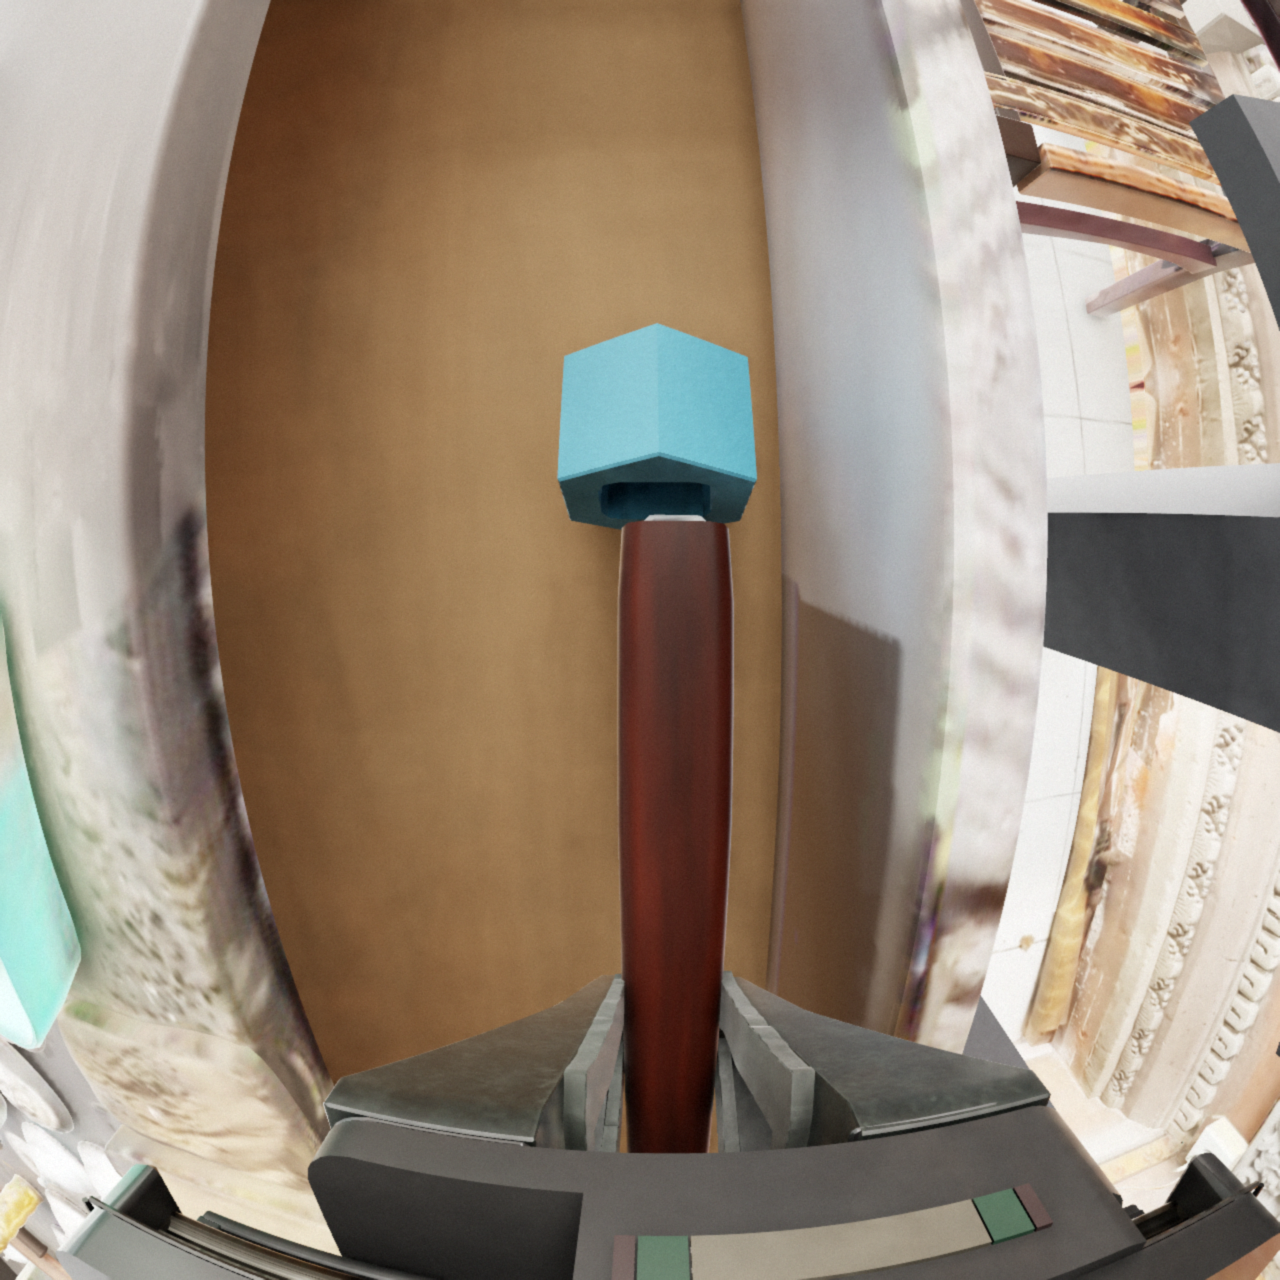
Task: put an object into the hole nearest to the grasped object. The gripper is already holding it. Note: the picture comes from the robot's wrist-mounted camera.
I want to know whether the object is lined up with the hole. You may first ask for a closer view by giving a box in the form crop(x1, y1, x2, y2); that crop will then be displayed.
crop(390, 290, 970, 870)
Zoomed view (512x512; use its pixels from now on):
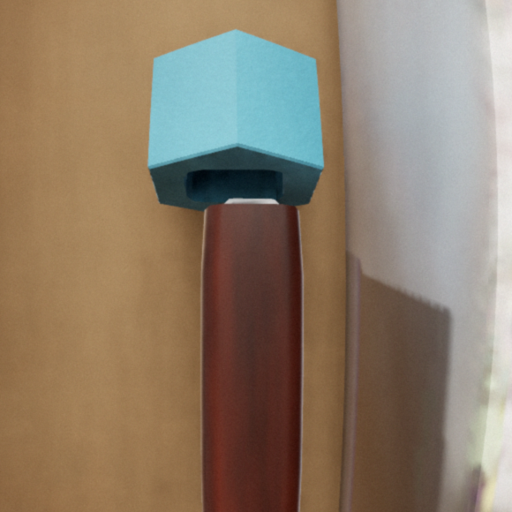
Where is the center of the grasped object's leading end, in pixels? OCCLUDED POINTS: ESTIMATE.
(251, 204)
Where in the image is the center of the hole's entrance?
(235, 187)
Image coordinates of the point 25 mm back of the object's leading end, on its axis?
(251, 316)
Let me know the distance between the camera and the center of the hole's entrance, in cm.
13.8 cm
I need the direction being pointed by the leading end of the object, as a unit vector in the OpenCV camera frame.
[0.01, -0.98, 0.18]
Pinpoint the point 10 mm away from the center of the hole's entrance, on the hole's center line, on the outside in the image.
(235, 226)
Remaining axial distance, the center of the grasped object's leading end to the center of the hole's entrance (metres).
0.007 m
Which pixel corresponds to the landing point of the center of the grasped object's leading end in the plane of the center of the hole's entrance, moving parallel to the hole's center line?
(250, 173)
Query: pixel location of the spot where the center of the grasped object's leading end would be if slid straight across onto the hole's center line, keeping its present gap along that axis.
(235, 216)
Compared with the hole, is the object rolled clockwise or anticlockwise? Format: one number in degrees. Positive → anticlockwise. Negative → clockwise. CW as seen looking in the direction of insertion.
+1
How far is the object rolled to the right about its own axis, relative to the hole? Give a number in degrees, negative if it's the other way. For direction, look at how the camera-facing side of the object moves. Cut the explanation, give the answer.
-1
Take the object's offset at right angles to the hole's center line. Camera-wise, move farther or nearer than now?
Farther
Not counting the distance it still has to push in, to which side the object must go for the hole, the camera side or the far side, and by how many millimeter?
To the far side, 8 mm.
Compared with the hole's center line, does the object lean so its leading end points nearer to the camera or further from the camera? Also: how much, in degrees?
0°
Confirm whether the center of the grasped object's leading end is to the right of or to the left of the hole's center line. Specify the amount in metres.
right, 0.004 m
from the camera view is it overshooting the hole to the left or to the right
to the right
